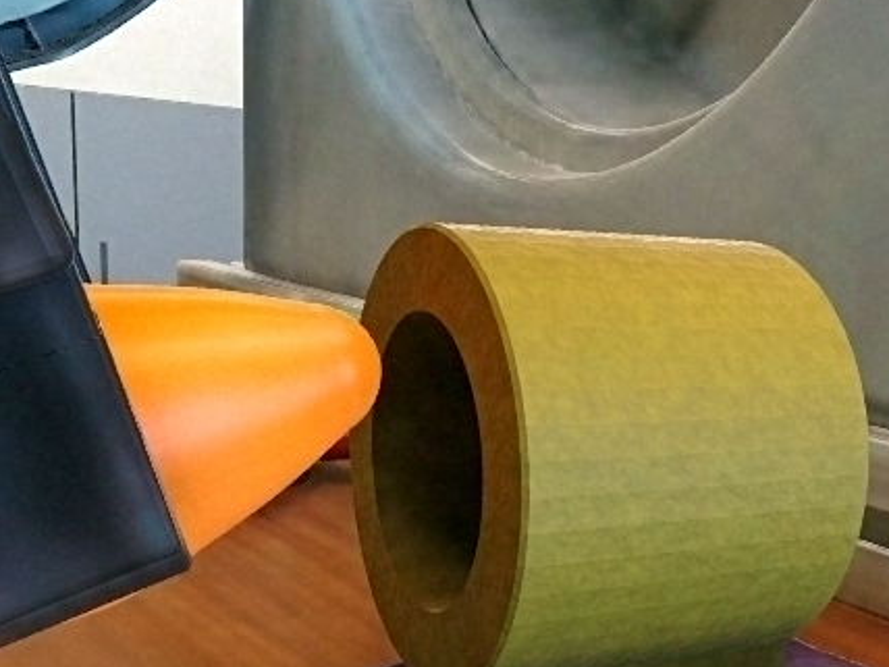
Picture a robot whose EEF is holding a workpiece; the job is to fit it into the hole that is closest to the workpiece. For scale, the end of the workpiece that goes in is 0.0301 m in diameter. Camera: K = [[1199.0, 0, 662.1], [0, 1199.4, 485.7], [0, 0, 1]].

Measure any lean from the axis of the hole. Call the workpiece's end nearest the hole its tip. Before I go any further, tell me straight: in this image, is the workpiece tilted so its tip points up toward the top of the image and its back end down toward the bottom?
Yes
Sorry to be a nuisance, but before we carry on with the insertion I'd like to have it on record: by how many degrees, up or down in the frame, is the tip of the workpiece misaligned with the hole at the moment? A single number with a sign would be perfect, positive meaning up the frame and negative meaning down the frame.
+16.8°
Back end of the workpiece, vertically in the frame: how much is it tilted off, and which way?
16.8°, down
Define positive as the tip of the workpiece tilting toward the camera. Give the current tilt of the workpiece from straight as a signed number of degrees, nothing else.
5.5
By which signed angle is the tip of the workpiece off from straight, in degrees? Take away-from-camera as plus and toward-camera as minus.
-5.5°
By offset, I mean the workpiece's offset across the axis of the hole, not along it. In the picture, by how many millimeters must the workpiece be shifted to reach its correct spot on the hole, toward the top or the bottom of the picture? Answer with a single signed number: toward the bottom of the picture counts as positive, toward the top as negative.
+12.9 mm
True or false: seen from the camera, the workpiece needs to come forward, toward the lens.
False
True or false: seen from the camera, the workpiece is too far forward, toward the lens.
True
